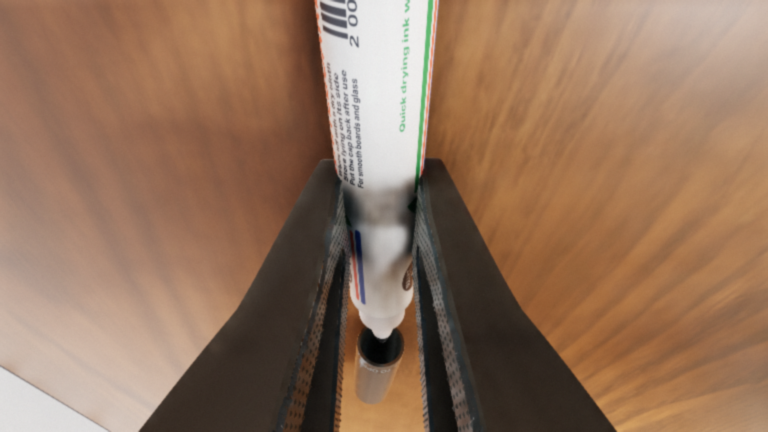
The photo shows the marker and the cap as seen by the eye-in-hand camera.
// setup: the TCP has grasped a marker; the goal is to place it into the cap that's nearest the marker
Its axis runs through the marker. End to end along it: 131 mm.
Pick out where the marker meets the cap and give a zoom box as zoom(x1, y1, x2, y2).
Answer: zoom(310, 270, 440, 400)
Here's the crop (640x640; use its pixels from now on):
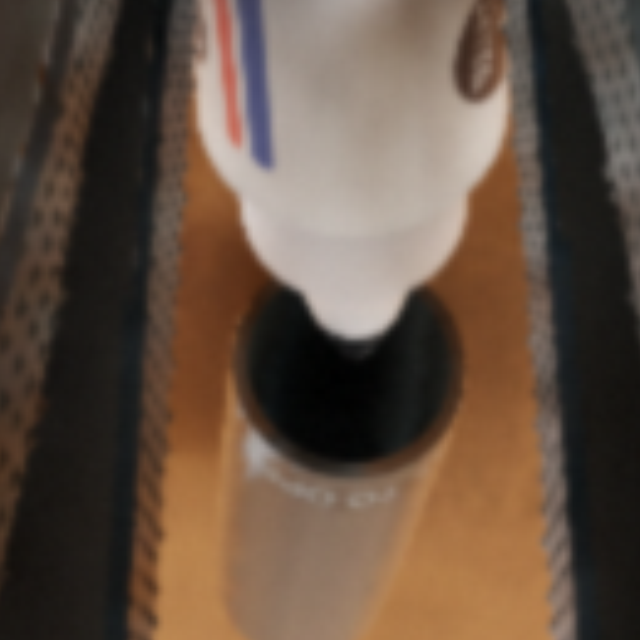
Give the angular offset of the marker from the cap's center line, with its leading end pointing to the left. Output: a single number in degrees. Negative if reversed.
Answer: -6.3
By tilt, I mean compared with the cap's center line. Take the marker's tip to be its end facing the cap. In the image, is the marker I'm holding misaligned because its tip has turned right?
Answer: Yes
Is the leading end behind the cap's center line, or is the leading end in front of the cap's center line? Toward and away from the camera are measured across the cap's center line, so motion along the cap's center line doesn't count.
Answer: in front
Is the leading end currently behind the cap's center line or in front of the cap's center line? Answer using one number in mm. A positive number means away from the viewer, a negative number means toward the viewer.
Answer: -1.6
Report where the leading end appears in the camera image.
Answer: [356, 343]
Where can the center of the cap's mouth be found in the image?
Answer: [349, 360]
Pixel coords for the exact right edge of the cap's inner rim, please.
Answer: [450, 386]
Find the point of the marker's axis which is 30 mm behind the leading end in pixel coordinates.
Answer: [352, 71]
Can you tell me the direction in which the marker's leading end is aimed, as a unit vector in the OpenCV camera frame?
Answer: [0.00, 0.69, 0.72]
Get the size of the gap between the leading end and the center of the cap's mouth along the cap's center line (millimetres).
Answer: 5.9 mm
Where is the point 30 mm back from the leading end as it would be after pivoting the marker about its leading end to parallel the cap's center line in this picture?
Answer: [416, 80]
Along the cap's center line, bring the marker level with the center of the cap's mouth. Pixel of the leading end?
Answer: [347, 383]
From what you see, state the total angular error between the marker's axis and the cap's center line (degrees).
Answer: 6.3°
